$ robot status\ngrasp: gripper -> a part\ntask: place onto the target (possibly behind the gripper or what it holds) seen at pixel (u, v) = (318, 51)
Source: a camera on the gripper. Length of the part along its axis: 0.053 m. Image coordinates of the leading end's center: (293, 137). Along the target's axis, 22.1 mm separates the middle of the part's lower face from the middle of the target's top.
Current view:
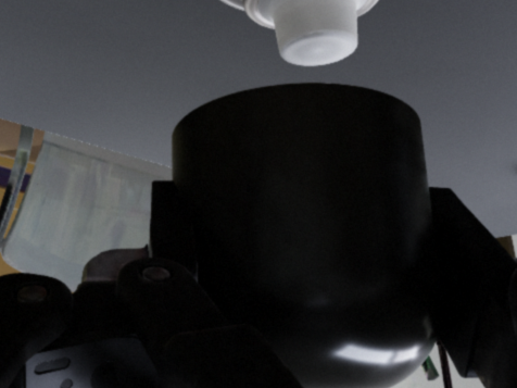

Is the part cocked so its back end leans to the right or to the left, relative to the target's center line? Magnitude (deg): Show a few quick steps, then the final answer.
Leading end at (293, 137)
50 mm back along its center line: (308, 380)
If it were straight, that would be at (318, 381)
The difference has a component of 8.5 px to the left
At about 5.32 px/mm, that's 8.5 / 5.32 = 1.6 mm
Its back end leans asin(1.6 / 50) = 2° that way, so its leading end points to the right
So: left, 2°
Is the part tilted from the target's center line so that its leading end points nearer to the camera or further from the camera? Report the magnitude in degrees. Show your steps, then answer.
If it were straight, the part would be seen about 71° from end-on
It's seen about 67° from end-on
Its back end leans 71 - 67 = 4° nearer to the camera, so its leading end points further from the camera
So: further, 4°
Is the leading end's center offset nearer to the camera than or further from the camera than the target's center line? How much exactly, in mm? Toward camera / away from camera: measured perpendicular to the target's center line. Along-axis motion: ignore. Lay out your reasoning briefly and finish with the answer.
Leading end at (293, 137), target at (318, 51)
Gap along the axis ≈ 22.1 mm
Pushed straight on, it lands at (283, 44)
Its miss has a component of 11.7 px nearer to the camera
Scale that way ≈ 1.86 px/mm
Offset = 11.7 / 1.86 = 6.3 mm
So: nearer, 6.3 mm
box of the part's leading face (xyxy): [171, 82, 420, 179]
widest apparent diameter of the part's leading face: 249 px
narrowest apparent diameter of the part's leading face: 96 px
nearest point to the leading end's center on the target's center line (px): (329, 143)
